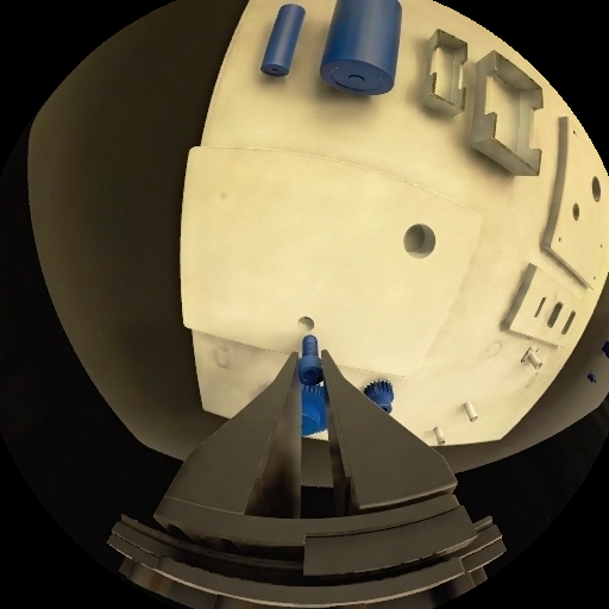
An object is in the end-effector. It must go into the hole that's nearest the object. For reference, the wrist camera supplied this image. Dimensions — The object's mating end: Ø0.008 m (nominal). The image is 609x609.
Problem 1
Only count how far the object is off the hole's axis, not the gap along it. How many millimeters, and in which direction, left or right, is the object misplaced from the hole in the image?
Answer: 3.8 mm, right
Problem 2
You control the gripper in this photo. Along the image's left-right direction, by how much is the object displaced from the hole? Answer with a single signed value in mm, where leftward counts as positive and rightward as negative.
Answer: -3.8 mm
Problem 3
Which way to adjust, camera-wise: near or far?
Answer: Near.
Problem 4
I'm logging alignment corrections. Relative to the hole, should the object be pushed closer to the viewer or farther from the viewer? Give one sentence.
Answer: It should be pushed closer to the viewer.
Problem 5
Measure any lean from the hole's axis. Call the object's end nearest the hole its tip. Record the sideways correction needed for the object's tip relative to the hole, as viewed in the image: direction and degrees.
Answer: Right, 5.5°
